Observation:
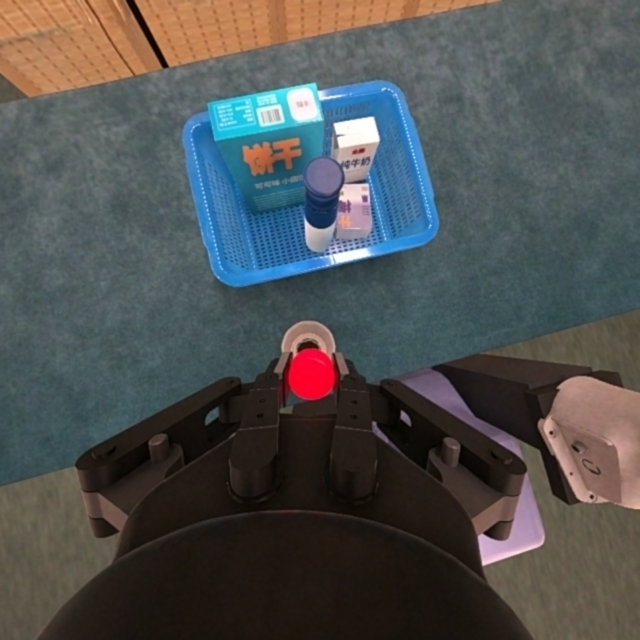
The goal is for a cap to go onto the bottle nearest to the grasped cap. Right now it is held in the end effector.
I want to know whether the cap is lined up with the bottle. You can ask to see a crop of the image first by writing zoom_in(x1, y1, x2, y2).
zoom_in(260, 310, 360, 410)
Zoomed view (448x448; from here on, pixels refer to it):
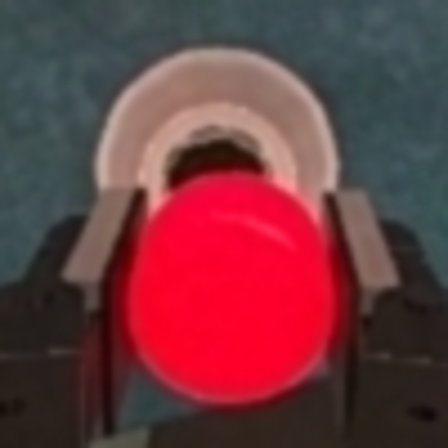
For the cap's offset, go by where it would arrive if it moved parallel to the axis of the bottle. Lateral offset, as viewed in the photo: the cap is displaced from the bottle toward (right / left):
Right
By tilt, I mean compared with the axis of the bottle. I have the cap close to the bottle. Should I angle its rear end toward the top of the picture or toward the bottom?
Top
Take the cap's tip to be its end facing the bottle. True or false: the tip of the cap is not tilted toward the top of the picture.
False
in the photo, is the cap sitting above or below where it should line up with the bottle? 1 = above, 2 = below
2
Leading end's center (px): (232, 258)
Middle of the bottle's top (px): (217, 191)
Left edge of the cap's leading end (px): (138, 258)
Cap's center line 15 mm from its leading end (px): (231, 307)
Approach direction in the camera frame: [-0.04, 0.06, 1.00]
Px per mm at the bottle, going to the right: 5.3
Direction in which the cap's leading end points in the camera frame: [-0.03, -0.25, 0.97]
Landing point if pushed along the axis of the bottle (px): (231, 232)
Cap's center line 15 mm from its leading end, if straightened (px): (233, 275)
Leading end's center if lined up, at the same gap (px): (215, 209)
